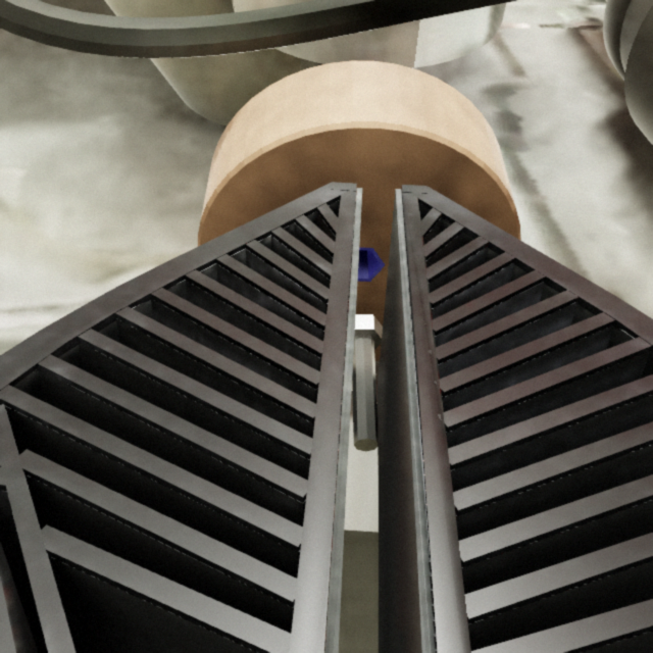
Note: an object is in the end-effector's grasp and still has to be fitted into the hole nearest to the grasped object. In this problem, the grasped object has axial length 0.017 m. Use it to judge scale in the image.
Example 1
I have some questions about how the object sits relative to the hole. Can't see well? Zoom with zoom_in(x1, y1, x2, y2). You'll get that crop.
zoom_in(260, 150, 560, 450)
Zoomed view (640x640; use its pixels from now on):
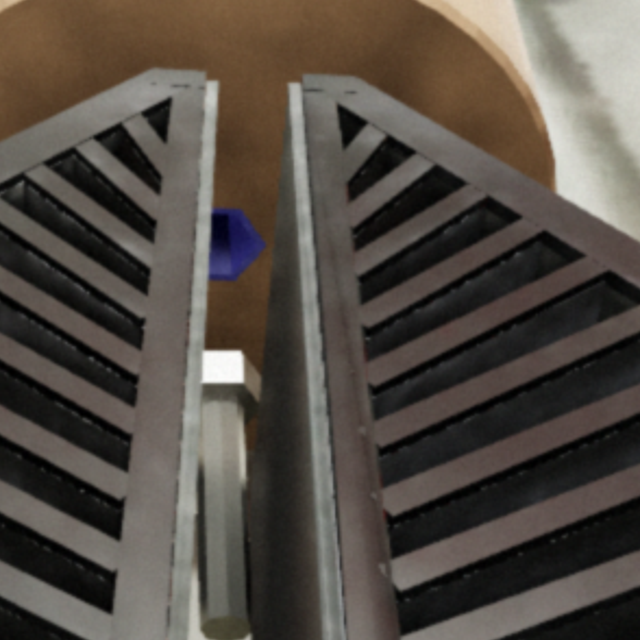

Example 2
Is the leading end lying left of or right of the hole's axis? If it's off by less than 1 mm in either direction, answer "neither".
neither

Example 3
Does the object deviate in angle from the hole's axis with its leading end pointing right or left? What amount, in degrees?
0.0°
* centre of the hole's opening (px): (209, 244)
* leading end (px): (217, 376)
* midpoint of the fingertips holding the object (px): (234, 322)
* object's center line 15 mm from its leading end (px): (225, 596)
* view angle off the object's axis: 50.0°
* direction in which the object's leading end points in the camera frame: [0.00, -0.77, 0.64]
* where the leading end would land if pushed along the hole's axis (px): (212, 244)
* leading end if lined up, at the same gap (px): (213, 376)
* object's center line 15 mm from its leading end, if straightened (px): (225, 593)
